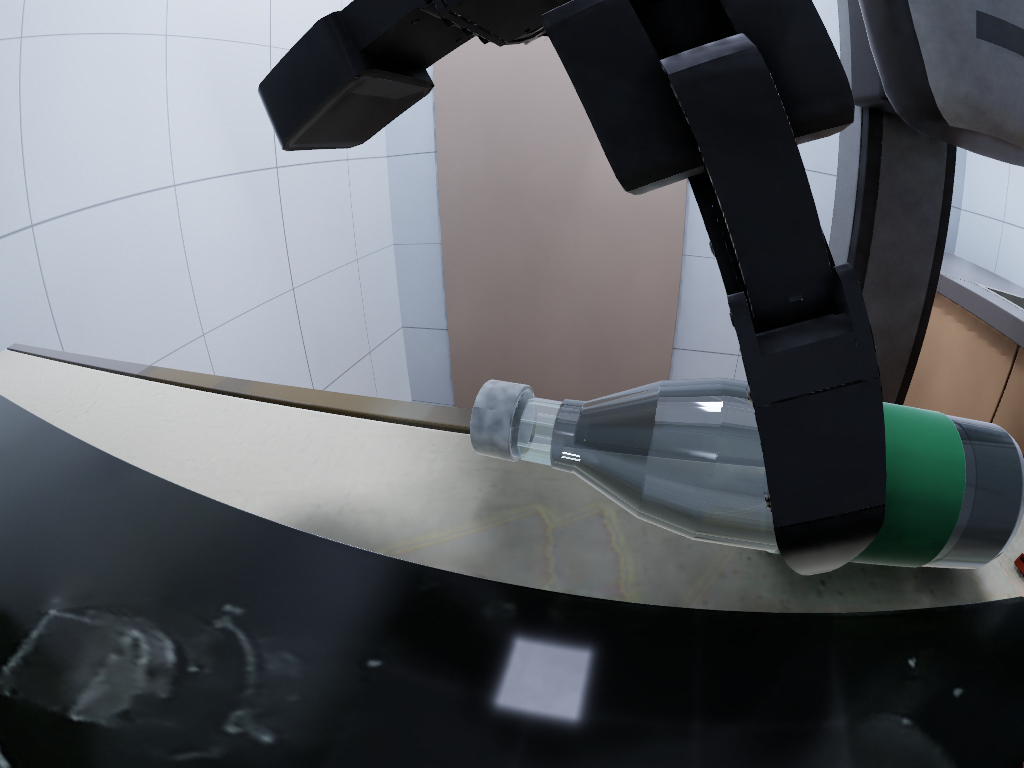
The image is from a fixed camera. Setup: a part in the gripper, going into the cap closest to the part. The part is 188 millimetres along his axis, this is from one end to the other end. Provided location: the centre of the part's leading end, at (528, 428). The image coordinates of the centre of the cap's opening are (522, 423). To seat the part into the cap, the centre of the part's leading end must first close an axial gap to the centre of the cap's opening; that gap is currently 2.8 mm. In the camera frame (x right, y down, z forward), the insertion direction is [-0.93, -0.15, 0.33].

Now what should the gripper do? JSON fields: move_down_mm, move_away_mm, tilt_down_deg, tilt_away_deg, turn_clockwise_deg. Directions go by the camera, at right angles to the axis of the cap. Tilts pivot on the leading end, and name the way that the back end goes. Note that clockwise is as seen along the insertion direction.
{"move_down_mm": -1.2, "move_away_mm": 1.5, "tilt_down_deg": 0, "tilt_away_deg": 0, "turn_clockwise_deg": 0}
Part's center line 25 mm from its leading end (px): (595, 440)
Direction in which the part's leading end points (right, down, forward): [-0.93, -0.14, 0.33]
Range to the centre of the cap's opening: 17.3 cm
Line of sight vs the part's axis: 74°
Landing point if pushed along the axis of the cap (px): (521, 426)
